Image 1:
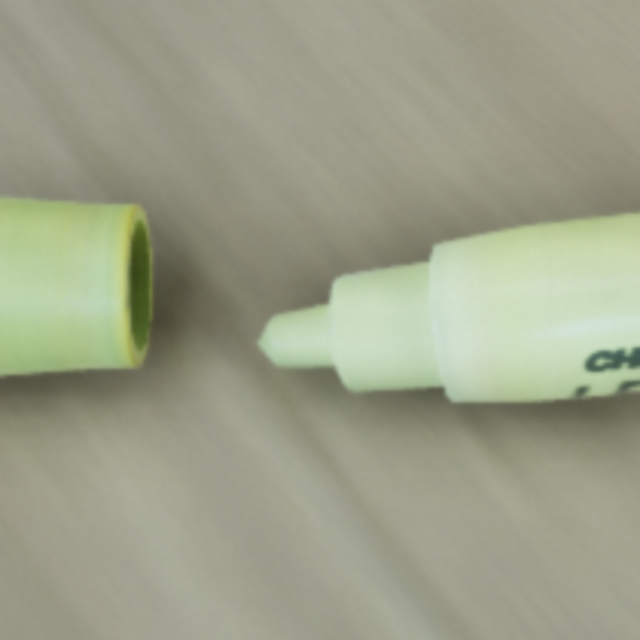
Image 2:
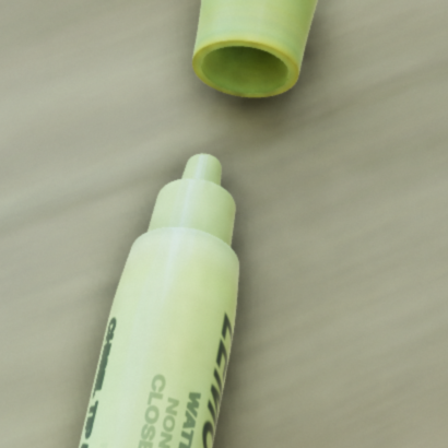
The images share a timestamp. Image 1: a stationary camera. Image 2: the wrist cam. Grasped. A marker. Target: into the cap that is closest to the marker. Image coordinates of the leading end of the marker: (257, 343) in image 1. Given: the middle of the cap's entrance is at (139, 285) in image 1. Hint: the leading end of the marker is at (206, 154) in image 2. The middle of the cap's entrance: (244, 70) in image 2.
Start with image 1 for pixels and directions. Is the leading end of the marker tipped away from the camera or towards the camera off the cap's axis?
away

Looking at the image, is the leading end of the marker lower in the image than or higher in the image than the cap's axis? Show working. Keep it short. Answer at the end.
Leading end at (257, 343), cap at (139, 285)
Gap along the axis ≈ 10.7 mm
Pushed straight in, it lands at (146, 344)
Its miss has a component of 59.0 px down in the image
Scale that way ≈ 10.21 px/mm
Offset = 59.0 / 10.21 = 5.8 mm
=> lower

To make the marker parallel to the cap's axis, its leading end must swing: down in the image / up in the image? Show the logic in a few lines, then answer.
Leading end at (257, 343)
30 mm back along its center line: (552, 310)
If it were straight, that would be at (553, 340)
The difference has a component of 29.8 px up in the image
At about 9.8 px/mm, that's 29.8 / 9.8 = 3.0 mm
Its back end leans asin(3.0 / 30) = 6° that way, so its leading end points down in the image
=> up

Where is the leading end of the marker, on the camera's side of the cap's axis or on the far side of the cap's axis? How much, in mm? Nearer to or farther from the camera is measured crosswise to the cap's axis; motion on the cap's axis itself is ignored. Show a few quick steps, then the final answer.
Image 1: leading end at (257, 343), cap at (139, 285)
Image 2: leading end at (206, 154), cap at (244, 70)
Let g be the gap along the axis, d the offset away from image 1's camera, and s the offset downward in image 1
s ≈ 5.8 mm
In image 1 it looks 11.2 mm out along the axis: 0.99 g + 0.16 d = 11.2
In image 2 it looks -3.2 mm across the axis (right is positive): 0.45 d - 0.89 s = -3.2
Solving: g = 10.6 mm, d = 4.4 mm
=> 4.4 mm to the far side

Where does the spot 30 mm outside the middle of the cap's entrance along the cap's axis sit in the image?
(452, 284)

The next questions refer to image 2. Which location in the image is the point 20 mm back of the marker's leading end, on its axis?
(183, 264)

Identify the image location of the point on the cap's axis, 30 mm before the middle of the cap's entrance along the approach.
(207, 263)

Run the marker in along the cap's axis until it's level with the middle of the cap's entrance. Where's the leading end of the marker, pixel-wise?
(219, 89)

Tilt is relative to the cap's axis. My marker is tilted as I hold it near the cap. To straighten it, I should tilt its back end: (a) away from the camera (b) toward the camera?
a

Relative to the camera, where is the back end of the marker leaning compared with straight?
Toward the camera
